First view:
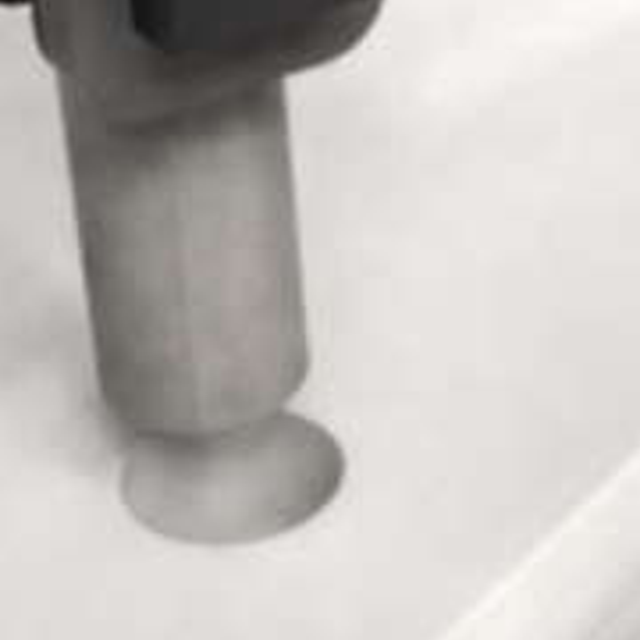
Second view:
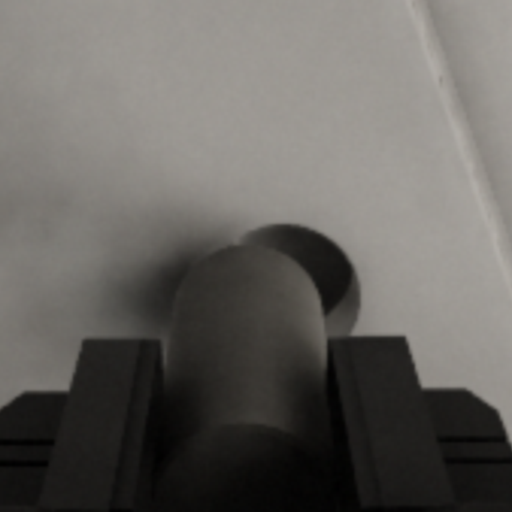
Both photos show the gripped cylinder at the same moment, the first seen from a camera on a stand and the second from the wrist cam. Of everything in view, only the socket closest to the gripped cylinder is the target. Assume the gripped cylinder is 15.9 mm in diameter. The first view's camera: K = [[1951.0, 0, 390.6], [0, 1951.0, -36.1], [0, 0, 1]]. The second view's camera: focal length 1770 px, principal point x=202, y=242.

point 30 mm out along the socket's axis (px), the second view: x=283, y=396
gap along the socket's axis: 6 mm
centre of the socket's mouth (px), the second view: x=282, y=298
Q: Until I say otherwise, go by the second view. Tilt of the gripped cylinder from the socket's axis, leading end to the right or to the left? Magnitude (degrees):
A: left, 1°
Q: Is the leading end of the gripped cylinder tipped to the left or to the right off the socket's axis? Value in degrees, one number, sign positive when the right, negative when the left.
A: -1
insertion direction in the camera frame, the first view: [0.05, 0.93, 0.38]
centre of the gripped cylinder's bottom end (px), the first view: x=205, y=374
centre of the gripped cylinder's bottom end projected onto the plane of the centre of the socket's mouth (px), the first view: x=212, y=445
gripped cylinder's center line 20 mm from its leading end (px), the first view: x=178, y=141
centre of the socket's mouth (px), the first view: x=231, y=471
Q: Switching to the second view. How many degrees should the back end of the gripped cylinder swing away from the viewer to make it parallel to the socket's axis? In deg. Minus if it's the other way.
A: -1
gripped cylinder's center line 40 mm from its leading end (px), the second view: x=244, y=469
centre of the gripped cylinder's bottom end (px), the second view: x=247, y=314
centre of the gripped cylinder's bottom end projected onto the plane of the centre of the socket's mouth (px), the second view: x=248, y=296
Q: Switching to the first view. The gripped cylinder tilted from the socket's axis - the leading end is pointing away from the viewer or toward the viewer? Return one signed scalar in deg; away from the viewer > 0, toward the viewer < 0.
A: 1
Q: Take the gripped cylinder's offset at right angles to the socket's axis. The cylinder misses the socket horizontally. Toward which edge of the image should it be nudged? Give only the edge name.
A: right
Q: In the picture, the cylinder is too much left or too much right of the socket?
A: Too much left
